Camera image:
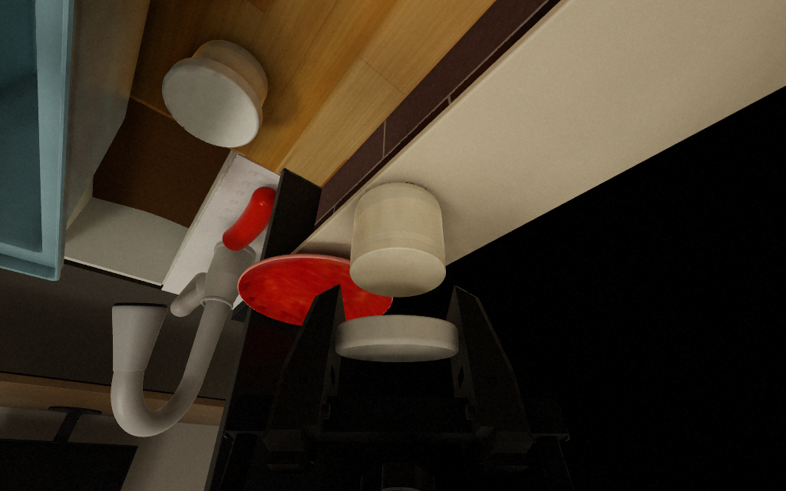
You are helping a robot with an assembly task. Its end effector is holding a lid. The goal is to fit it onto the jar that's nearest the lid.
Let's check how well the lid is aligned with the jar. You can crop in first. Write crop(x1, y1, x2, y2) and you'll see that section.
crop(320, 200, 520, 400)
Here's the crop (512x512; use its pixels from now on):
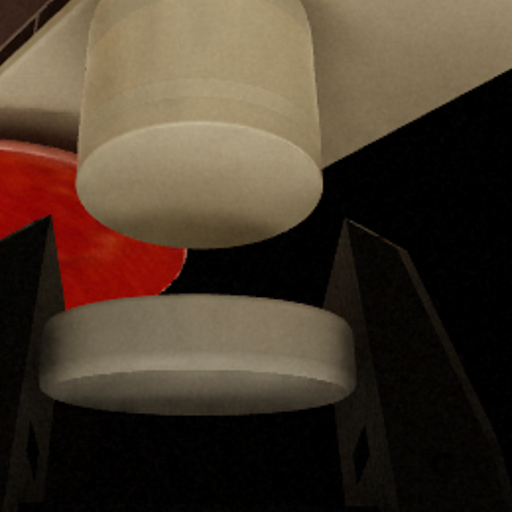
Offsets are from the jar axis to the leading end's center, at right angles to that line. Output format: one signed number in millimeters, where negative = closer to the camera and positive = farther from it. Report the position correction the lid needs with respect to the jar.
-3.1
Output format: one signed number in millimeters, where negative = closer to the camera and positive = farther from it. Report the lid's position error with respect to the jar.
3.1
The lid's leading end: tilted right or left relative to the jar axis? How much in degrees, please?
0 degrees
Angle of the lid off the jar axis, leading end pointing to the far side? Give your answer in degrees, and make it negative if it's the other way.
-9
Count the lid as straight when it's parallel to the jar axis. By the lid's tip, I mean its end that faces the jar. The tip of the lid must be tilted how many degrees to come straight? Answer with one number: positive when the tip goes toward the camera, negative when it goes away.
-9°
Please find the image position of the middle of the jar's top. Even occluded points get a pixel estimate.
[198, 194]
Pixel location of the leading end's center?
[196, 333]
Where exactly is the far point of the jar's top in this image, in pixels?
[198, 250]
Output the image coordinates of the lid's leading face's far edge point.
[196, 362]
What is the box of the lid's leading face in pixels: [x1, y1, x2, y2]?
[43, 293, 352, 362]
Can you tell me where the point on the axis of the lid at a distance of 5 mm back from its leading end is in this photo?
[196, 368]
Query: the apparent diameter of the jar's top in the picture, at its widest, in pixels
246
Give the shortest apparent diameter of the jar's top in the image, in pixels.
124
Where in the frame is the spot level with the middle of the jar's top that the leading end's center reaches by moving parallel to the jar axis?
[197, 204]
